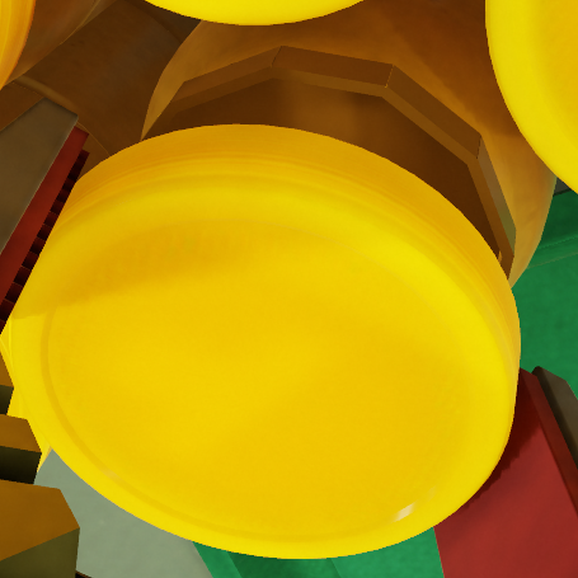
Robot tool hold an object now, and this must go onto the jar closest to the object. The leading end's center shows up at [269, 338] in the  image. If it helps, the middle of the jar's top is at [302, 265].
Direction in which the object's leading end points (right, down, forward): [0.17, -0.67, 0.73]
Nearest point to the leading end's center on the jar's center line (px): [280, 323]
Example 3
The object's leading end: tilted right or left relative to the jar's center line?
Left
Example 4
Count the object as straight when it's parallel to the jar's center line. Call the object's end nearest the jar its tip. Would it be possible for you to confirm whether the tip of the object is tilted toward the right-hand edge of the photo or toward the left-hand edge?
It is tilted toward the left-hand edge.
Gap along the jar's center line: 1.40 cm
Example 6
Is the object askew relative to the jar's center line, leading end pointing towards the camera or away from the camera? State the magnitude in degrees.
7.4 degrees towards
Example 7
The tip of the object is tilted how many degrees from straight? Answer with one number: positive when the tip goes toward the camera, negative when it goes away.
+7.4°
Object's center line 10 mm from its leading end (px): [253, 396]
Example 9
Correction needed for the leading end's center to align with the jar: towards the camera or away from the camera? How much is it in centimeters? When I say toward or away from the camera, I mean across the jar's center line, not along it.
0.27 cm towards
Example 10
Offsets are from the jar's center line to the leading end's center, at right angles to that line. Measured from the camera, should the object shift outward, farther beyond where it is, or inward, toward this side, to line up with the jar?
Inward
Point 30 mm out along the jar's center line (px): [251, 400]
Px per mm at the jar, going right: 7.9
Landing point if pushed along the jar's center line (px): [291, 280]
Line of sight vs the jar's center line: 31.2 degrees
